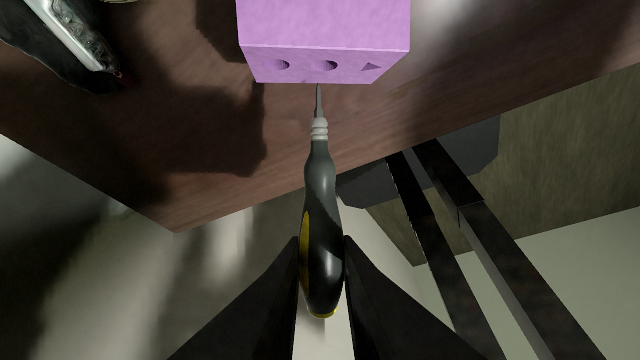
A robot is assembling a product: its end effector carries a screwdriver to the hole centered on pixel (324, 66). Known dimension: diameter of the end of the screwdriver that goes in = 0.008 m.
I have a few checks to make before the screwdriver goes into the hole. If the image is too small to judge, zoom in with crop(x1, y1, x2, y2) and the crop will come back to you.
crop(230, 20, 370, 160)
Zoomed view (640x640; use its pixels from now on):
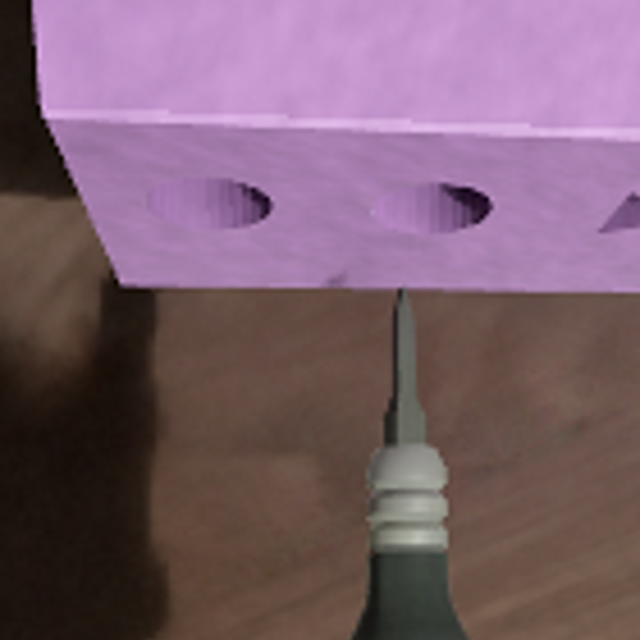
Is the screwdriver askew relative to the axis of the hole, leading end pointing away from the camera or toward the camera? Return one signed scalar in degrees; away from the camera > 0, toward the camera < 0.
-0.2
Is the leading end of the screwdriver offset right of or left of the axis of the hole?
Left
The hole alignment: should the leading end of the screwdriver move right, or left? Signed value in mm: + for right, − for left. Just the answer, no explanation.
2.9
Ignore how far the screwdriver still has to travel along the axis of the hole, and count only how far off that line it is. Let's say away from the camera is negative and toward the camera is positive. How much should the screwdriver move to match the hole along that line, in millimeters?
+7.0 mm
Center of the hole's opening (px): (431,210)
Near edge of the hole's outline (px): (431,184)
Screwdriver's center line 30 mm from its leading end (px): (408,605)
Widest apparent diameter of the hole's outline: 121 px
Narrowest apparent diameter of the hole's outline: 49 px
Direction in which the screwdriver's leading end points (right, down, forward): [-0.02, -0.99, -0.13]
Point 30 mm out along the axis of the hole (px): (441,559)
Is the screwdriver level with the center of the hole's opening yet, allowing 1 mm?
No
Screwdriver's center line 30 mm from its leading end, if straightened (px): (412,605)
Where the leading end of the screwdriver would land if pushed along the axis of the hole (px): (400,242)
